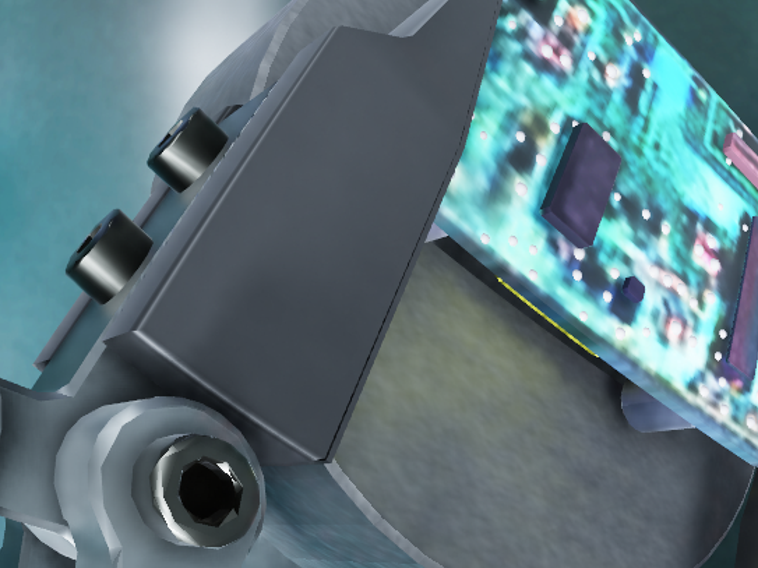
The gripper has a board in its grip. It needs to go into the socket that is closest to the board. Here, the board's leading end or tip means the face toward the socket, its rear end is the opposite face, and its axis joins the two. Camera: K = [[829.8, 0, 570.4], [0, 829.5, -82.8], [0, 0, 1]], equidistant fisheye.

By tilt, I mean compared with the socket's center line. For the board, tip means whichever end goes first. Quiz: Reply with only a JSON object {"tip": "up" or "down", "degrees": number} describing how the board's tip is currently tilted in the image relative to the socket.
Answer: {"tip": "up", "degrees": 5}

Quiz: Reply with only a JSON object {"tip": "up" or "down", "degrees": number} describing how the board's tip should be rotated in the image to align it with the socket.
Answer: {"tip": "down", "degrees": 5}

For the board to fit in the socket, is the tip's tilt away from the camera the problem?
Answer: Yes

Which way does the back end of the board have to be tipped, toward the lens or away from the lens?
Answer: Away from the lens

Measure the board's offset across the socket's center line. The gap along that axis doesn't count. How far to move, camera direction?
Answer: 12 mm away from the camera.

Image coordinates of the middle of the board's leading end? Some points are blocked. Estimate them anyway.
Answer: (545,255)

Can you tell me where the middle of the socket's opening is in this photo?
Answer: (572,250)

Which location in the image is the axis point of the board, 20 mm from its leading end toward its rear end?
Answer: (669,219)

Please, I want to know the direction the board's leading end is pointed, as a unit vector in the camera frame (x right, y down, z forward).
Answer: [-0.71, 0.45, 0.54]

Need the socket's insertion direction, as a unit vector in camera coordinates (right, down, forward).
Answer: [-0.74, 0.52, 0.44]

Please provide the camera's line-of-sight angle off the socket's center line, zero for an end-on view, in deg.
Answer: 53°

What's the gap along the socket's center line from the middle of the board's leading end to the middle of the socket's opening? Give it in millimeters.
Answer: 5 mm

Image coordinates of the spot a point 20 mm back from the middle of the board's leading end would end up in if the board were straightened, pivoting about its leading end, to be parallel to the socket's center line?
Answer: (672,202)

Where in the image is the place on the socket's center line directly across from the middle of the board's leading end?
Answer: (599,239)
